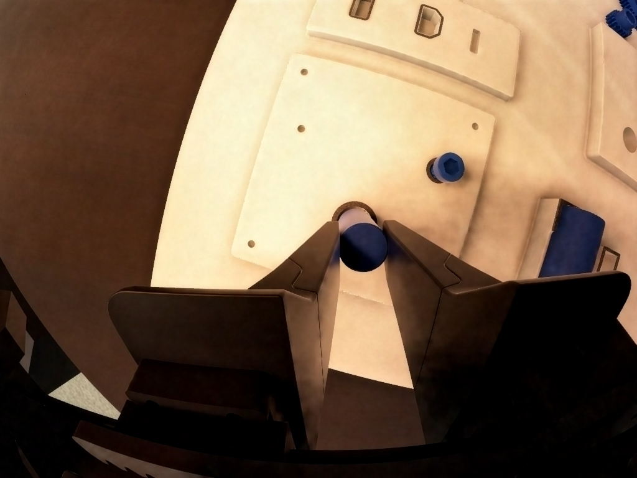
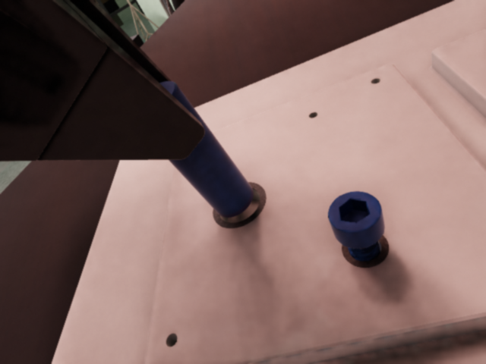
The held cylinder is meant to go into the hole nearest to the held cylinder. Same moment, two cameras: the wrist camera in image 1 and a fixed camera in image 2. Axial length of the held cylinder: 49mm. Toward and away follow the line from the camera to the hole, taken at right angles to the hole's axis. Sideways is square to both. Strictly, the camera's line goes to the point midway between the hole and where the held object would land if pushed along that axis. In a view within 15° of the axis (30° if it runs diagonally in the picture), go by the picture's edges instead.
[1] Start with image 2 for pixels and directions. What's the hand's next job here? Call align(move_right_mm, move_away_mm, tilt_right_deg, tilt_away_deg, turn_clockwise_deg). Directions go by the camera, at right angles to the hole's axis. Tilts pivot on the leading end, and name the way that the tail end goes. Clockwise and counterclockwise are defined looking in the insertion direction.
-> align(0.5, 0.1, 4, 1, 0)
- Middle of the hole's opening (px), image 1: x=354, y=224
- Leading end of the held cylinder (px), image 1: x=355, y=225
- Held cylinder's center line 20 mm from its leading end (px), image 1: x=357, y=232
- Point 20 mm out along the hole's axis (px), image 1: x=356, y=227
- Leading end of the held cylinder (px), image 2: x=234, y=200
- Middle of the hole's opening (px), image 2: x=238, y=204
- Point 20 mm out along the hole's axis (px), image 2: x=215, y=168
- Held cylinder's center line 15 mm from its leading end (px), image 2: x=214, y=175
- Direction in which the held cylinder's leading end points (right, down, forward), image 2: [0.45, 0.60, 0.66]
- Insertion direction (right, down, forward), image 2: [0.39, 0.65, 0.65]
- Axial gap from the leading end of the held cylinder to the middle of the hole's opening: 3.0 mm
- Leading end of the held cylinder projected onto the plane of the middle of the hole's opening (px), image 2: x=238, y=204
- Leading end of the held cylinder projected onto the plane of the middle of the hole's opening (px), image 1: x=354, y=225
